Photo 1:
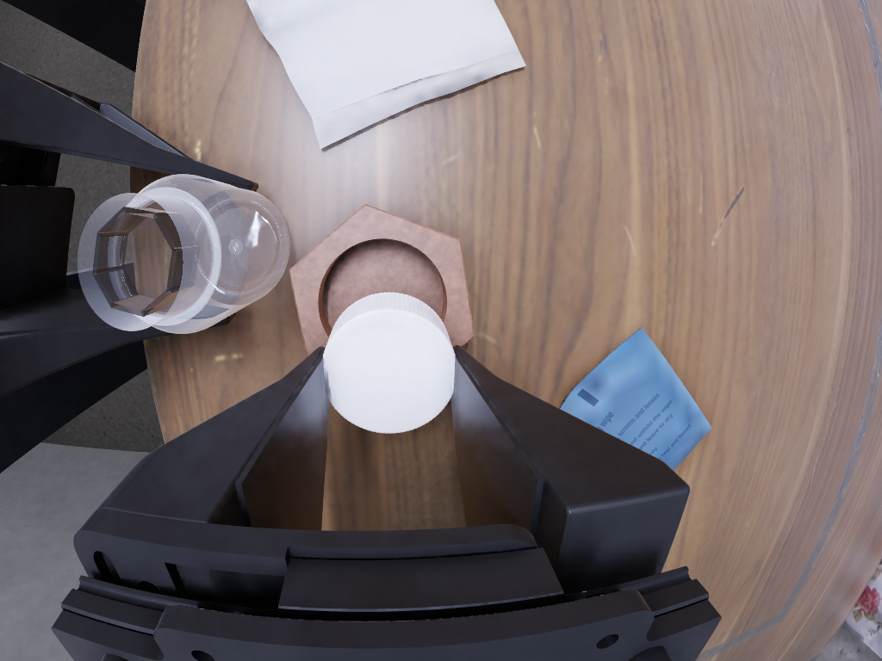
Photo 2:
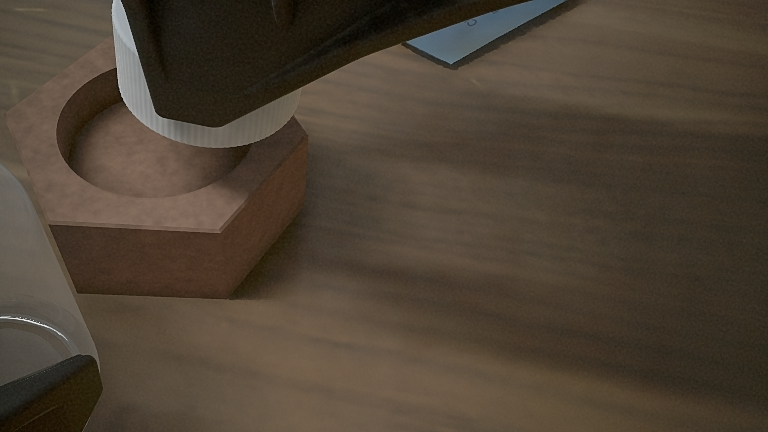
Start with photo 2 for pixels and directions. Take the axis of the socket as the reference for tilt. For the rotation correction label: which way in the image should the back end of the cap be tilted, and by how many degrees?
Left, 5.1°
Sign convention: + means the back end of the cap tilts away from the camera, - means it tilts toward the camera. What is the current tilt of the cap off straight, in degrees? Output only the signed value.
-2.4
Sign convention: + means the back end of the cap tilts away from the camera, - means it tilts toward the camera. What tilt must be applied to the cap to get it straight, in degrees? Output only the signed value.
+2.4
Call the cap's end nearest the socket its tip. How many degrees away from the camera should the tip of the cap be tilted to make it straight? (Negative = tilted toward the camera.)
-2.4°
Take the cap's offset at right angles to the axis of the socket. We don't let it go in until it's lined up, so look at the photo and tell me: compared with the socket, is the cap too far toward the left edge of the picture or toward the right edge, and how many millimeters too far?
Toward the right edge, 12.2 mm
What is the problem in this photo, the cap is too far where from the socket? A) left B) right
B
